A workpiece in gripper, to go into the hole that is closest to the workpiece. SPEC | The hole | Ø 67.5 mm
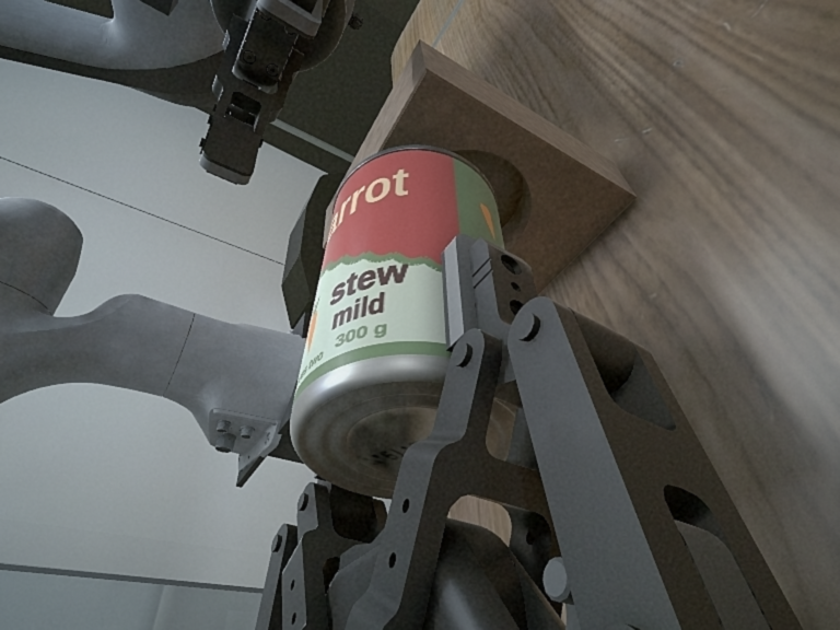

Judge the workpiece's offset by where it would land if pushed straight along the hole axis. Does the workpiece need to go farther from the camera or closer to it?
Farther from the camera, by 23.9 mm.

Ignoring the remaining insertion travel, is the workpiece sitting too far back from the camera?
No.

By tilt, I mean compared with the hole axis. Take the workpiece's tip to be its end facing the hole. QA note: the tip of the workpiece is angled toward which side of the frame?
Right

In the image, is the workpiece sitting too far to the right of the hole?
No

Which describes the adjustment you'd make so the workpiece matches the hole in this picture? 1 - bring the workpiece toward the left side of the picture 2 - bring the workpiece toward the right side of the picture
2

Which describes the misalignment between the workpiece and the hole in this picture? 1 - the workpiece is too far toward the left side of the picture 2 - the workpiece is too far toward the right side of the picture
1
